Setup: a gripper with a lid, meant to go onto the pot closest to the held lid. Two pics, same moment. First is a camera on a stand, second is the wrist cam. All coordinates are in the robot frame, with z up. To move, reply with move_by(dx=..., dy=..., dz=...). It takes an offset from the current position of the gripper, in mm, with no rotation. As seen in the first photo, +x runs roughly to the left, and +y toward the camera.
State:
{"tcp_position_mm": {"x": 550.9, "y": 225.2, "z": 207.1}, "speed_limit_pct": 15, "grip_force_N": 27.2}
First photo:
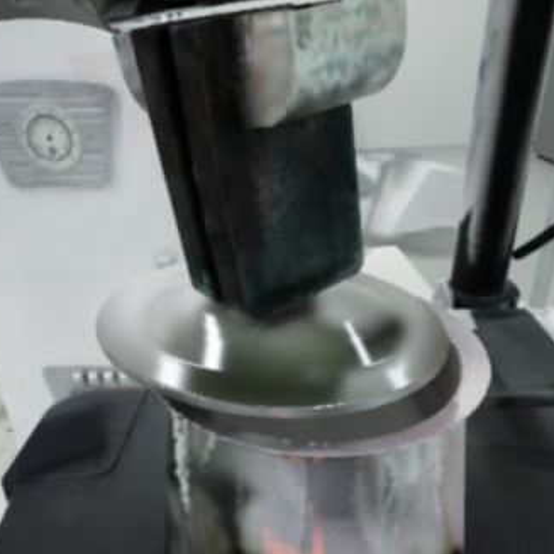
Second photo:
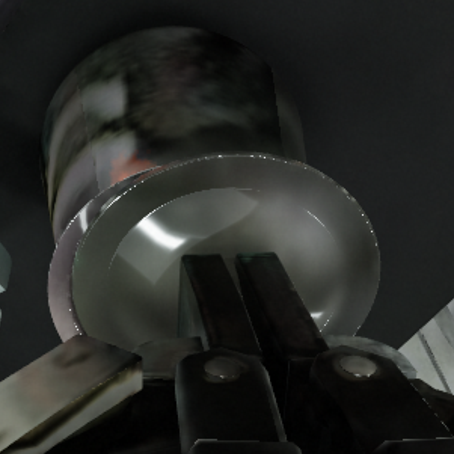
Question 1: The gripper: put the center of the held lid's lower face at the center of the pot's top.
move_by(dx=-7.0, dy=1.0, dz=-3.6)
